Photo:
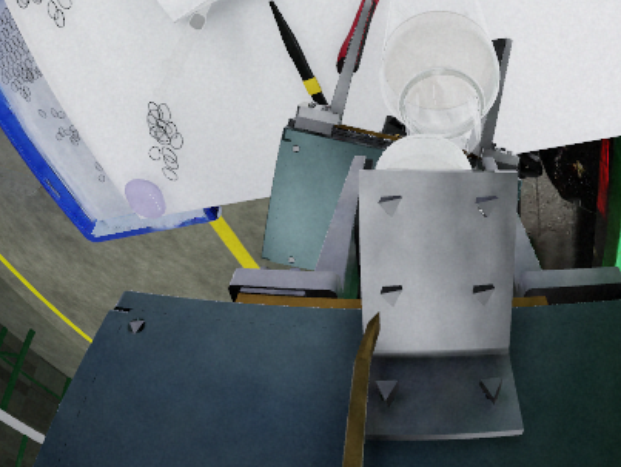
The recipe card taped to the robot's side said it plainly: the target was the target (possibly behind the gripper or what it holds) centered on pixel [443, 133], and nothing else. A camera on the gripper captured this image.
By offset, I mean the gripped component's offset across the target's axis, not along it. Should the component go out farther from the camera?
No

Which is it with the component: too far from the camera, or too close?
Too far from the camera, 1.8 mm.

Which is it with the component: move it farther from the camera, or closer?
Move it closer to the camera, 1.8 mm.

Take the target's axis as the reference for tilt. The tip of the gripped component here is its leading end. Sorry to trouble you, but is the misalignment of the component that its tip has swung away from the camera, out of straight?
Yes

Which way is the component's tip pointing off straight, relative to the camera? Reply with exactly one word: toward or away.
away

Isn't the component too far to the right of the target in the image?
No
